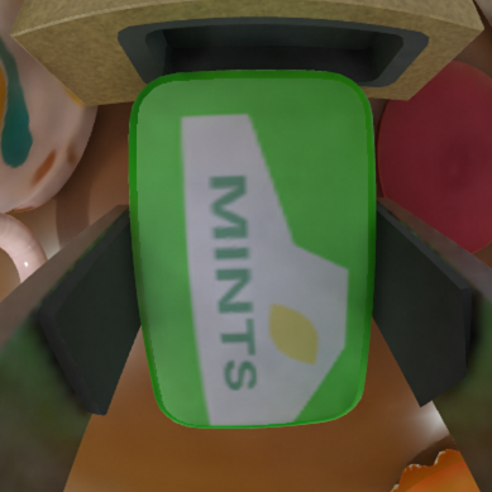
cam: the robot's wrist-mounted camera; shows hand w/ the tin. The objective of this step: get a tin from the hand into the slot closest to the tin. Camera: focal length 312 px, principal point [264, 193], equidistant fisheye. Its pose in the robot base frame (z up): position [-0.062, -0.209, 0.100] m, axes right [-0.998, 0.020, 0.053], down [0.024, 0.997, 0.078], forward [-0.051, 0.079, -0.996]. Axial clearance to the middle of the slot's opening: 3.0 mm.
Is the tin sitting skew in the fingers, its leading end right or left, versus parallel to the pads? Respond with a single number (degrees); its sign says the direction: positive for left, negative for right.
-0.1
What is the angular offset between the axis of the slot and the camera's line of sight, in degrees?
56.2 degrees
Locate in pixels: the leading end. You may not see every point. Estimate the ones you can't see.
[250, 80]
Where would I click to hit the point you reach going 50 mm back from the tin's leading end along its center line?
[255, 294]
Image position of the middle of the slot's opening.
[276, 55]
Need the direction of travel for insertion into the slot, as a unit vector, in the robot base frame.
[0.00, -0.97, -0.23]
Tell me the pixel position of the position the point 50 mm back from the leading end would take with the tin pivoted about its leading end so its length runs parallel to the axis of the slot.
[256, 304]
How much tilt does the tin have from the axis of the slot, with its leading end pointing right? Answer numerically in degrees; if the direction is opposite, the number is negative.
0.5
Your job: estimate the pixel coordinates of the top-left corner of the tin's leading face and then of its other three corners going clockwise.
[150, 71], [351, 68], [328, 93], [170, 95]
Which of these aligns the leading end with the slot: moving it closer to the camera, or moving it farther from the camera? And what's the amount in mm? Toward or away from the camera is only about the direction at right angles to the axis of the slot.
closer, 5.9 mm
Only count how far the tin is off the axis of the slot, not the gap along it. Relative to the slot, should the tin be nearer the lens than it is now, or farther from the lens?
Nearer
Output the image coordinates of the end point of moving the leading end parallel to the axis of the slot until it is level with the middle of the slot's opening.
[250, 69]
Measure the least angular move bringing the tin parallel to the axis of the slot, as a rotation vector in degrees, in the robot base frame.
[10, 0, 0]
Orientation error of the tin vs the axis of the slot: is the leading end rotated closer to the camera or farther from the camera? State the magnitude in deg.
closer, 9.9 degrees
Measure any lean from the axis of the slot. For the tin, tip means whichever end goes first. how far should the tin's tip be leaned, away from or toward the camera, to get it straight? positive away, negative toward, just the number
+9.9°
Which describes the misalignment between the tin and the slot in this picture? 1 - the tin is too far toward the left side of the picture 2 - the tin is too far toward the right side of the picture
1
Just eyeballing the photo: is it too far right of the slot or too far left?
It's too far left.
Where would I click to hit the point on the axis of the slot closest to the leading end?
[276, 66]
